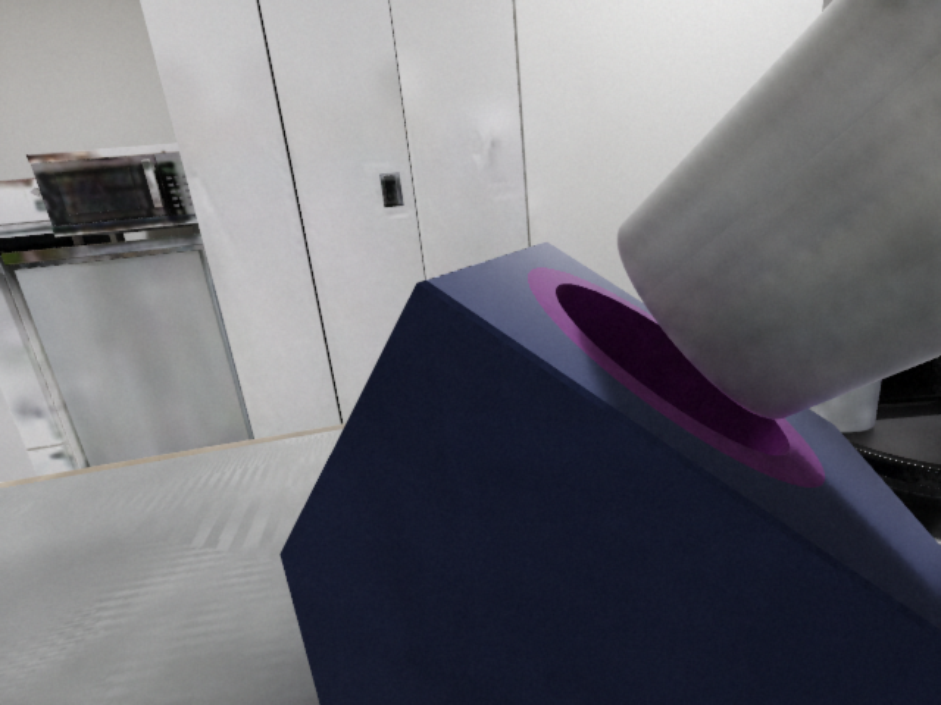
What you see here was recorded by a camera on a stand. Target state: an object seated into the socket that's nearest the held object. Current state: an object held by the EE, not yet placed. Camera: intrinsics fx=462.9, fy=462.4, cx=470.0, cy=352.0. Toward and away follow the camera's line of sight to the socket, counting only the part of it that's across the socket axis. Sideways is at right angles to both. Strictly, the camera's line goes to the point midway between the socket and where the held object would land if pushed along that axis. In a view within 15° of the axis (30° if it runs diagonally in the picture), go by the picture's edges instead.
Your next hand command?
Swing the object's tail end 16° left and 8° away from the camera, pivoting on its leading end. Then slide it straight in.
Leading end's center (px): (697, 315)
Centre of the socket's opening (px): (666, 356)
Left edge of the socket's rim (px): (564, 283)
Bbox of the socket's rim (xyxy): [555, 283, 790, 455]
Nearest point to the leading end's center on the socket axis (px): (700, 317)
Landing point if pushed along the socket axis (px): (664, 355)
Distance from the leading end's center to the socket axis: 0.5 mm
